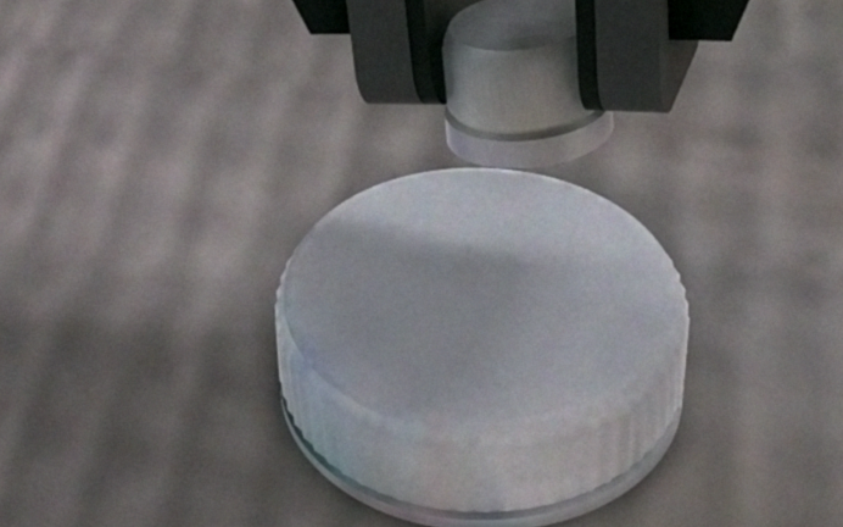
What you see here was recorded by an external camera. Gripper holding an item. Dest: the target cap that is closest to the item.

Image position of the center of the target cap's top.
[479, 288]
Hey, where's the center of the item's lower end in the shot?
[529, 131]
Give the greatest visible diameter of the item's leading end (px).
167
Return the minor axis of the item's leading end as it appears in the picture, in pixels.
71
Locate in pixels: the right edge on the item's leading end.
[613, 124]
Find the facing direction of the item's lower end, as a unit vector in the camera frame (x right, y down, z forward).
[0.18, 0.87, 0.47]
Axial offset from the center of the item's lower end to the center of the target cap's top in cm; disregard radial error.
2.10 cm
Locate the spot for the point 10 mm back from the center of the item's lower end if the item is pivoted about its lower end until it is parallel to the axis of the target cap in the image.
[533, 37]
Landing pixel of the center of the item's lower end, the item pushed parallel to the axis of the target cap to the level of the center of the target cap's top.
[521, 309]
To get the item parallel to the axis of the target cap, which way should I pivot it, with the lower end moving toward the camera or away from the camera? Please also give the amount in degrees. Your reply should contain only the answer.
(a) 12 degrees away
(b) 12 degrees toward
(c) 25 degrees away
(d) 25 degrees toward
a
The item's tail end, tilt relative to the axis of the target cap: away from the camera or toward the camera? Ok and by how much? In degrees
12 degrees away
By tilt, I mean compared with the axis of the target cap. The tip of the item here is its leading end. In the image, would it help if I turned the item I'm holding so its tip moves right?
No
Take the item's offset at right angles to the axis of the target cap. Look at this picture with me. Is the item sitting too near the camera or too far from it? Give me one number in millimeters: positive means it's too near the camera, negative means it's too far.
+2.7 mm
